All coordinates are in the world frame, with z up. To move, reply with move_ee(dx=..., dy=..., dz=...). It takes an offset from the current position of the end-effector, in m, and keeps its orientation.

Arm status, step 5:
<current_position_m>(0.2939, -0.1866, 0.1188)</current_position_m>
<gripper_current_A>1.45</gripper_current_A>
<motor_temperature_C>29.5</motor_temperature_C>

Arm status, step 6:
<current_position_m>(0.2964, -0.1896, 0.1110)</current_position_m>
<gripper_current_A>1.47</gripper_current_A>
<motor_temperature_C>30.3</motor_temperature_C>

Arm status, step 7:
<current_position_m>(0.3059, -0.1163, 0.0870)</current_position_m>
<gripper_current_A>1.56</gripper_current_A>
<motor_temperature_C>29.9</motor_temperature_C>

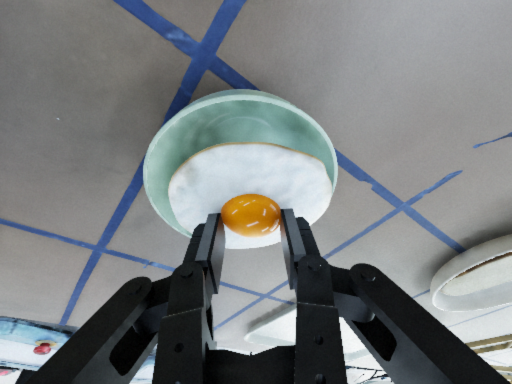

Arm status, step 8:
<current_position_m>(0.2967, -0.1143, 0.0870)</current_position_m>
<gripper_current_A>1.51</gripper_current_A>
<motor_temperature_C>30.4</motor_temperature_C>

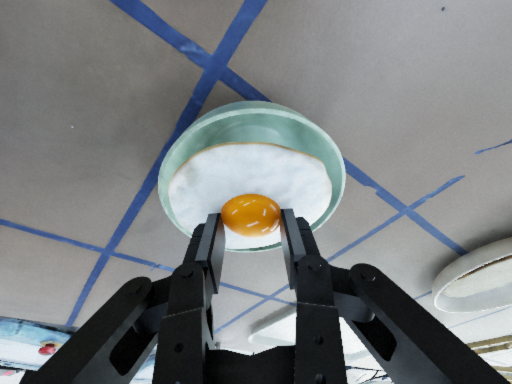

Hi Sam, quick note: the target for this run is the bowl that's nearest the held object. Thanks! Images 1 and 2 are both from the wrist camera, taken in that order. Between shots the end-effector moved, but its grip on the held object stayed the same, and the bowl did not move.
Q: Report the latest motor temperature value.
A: 30.4 C

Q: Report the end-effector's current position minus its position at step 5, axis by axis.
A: (0.0028, 0.0723, -0.0318)

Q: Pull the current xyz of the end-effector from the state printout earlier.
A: (0.2967, -0.1143, 0.0870)
